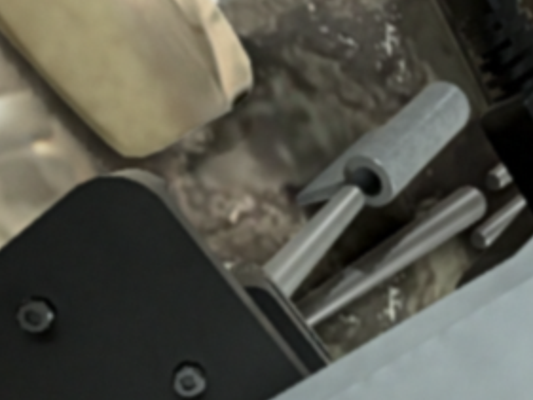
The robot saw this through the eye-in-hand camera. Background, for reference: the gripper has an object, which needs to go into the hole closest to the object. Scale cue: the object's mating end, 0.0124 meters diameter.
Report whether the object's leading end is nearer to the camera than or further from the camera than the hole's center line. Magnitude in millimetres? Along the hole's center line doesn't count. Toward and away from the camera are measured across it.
6 mm further
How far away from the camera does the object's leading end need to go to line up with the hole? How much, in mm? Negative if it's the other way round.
-6
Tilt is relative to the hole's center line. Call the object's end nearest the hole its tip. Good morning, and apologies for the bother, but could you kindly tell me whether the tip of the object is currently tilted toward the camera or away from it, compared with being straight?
Away
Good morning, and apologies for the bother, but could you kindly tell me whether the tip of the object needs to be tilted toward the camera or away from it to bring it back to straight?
Toward
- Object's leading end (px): [353, 195]
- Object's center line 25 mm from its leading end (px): [319, 233]
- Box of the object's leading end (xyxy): [341, 183, 365, 207]
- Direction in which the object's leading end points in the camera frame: [0.58, -0.65, 0.49]
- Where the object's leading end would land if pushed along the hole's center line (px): [360, 188]
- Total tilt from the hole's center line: 7.2°
